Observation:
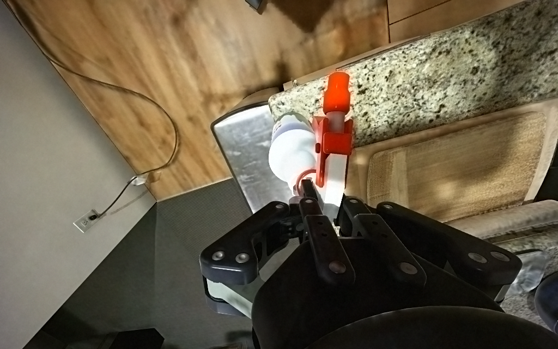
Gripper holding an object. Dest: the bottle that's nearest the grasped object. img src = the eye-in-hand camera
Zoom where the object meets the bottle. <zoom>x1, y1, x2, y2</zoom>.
<zoom>190, 120, 380, 310</zoom>
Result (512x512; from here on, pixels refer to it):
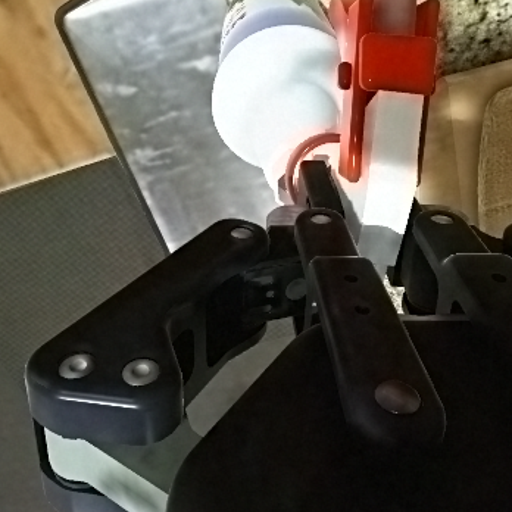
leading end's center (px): (328, 176)
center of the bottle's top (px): (305, 187)
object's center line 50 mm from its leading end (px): (355, 196)
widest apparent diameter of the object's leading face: 88 px
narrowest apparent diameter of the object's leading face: 86 px
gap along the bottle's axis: 1.3 cm
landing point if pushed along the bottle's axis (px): (323, 160)
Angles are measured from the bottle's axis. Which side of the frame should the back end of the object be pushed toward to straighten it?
Left
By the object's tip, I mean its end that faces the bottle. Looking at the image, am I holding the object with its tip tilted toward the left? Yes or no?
Yes
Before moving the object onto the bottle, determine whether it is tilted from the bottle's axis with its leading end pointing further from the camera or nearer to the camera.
further
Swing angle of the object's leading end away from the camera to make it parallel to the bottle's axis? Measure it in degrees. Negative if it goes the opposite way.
-23
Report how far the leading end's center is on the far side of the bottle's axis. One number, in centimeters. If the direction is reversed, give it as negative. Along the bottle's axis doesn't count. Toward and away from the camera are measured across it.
-1.1
